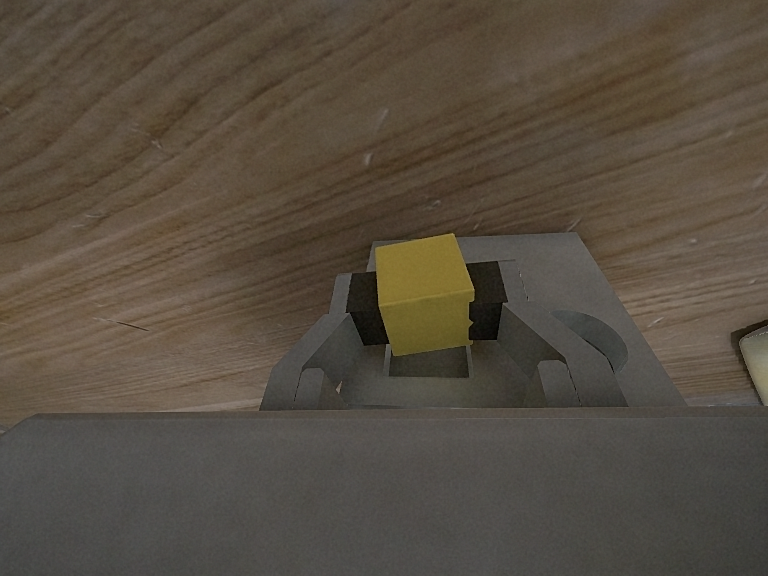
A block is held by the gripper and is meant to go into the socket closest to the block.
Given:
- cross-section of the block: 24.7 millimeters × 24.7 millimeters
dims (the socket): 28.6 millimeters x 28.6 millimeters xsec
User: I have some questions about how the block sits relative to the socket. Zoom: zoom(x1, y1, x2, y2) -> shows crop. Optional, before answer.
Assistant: zoom(330, 230, 520, 420)
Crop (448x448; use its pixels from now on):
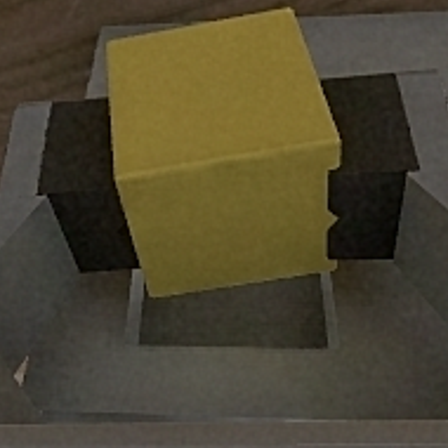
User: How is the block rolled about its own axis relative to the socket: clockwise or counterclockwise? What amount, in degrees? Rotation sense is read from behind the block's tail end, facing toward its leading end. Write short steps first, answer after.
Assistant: Across its leading end, its midline runs from (142, 226) to (315, 198)
Matched to the socket, that would run from (142, 216) to (317, 208)
So it's rolled about 9° counterclockwise
So: Counterclockwise, 9 degrees
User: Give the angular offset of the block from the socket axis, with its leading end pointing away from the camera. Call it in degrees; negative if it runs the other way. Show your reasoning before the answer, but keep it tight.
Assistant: Leading end at (228, 212)
20 mm back along its center line: (214, 112)
If it were straight, that would be at (223, 103)
The difference has a component of 8.2 px toward the camera
At about 5.18 px/mm, that's 8.2 / 5.18 = 1.6 mm
Its tail end leans asin(1.6 / 20) = 5° that way, so its leading end points away from the camera
So: 5
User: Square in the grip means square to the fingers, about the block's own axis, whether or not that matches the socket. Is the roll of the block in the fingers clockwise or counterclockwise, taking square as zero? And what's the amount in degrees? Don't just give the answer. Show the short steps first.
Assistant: Across its leading end, its midline runs from (142, 226) to (315, 198)
Square in the fingers, that would run from (142, 217) to (317, 206)
So it's rolled about 7° counterclockwise
So: Counterclockwise, 7 degrees
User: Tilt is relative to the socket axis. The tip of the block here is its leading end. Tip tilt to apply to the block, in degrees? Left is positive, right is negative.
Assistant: +3°
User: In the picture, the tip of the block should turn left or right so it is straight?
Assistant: left
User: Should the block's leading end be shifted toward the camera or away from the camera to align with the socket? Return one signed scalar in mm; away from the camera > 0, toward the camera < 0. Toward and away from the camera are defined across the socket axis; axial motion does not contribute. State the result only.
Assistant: -1.8
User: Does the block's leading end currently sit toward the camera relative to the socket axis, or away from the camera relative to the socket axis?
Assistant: Away
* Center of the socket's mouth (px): (229, 262)
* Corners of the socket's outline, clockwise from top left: (141, 193), (320, 191), (340, 349), (124, 345)
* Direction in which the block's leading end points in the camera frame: [0.18, 0.68, 0.71]
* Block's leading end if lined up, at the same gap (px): (227, 222)
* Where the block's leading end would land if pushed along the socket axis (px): (230, 252)
